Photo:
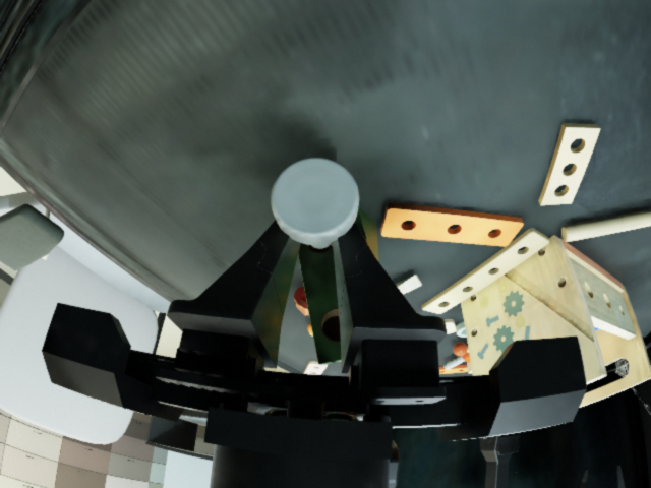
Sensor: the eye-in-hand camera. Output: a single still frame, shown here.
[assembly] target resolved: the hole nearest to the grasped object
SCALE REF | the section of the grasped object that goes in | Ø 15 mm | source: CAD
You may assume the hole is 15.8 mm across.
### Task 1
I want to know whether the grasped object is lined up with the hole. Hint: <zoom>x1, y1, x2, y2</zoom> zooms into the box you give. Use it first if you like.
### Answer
<zoom>260, 160, 380, 280</zoom>
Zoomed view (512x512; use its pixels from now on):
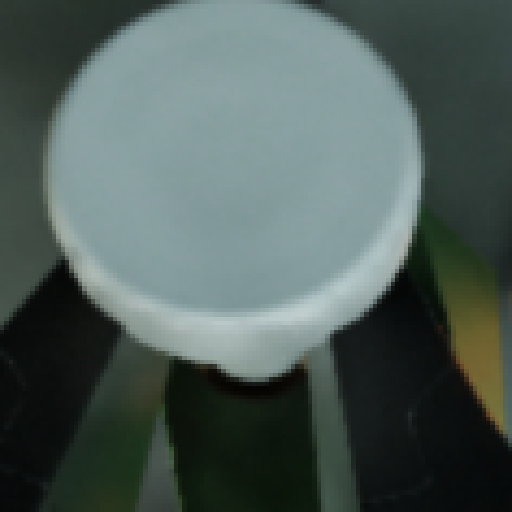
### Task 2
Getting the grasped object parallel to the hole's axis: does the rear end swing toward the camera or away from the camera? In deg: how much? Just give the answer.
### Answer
away, 7°
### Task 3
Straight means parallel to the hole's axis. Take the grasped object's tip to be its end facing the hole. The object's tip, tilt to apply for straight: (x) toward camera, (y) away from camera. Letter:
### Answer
x
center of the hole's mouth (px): [253, 336]
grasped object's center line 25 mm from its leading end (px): [246, 259]
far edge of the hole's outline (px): [251, 278]
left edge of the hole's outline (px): [189, 339]
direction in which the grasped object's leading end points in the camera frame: [0.03, 0.26, 0.97]
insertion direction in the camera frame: [0.00, 0.37, 0.93]
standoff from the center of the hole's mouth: 2.6 mm
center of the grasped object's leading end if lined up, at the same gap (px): [253, 328]
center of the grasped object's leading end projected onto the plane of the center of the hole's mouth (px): [256, 334]
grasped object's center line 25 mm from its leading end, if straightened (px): [251, 233]
